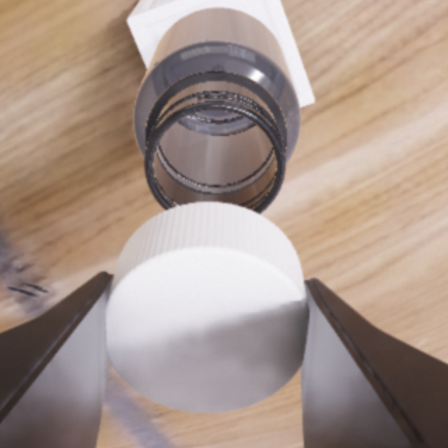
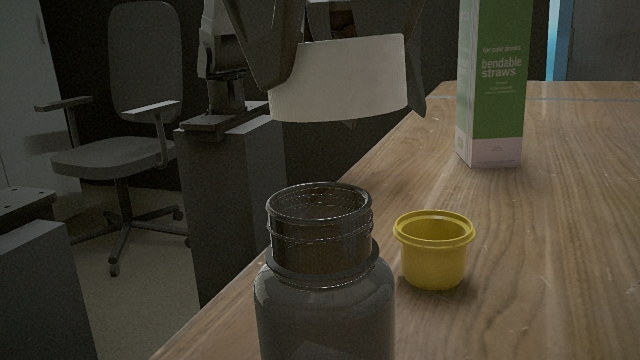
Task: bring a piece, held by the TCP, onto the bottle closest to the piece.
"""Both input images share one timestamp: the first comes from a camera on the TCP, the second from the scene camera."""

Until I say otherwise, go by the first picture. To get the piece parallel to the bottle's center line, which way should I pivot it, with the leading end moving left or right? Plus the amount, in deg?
right, 0.4°
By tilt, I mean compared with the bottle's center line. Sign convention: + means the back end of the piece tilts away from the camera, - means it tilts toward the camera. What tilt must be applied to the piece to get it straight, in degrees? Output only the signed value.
+4.4
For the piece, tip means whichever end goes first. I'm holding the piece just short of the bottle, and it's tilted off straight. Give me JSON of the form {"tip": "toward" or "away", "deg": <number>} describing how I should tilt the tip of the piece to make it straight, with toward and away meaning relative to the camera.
{"tip": "toward", "deg": 4.4}
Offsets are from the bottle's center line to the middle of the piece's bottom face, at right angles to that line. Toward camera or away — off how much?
11.7 mm away from the camera.
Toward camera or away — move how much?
11.7 mm toward the camera.
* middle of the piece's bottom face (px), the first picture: (208, 285)
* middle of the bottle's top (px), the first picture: (214, 169)
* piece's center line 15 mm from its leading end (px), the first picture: (206, 328)
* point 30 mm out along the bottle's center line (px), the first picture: (211, 237)
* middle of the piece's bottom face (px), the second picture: (338, 109)
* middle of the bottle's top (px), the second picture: (318, 198)
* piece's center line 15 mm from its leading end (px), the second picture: (333, 53)
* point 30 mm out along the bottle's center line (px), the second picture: (312, 102)
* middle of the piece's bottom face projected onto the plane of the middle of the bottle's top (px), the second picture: (342, 209)
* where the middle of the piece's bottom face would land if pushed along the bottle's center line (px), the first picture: (212, 213)
